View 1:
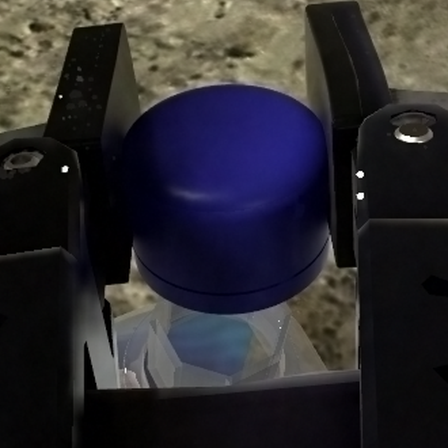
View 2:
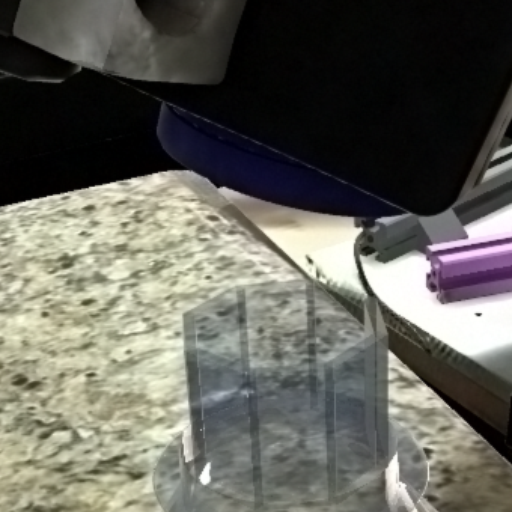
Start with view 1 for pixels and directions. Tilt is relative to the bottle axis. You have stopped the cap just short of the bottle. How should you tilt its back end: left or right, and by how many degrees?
Right, 11°

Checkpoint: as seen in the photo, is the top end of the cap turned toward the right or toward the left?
left

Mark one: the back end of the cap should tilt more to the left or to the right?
right

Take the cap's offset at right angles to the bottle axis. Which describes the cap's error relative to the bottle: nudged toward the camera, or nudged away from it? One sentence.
It's nudged away from the camera.

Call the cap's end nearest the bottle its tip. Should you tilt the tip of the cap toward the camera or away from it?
away
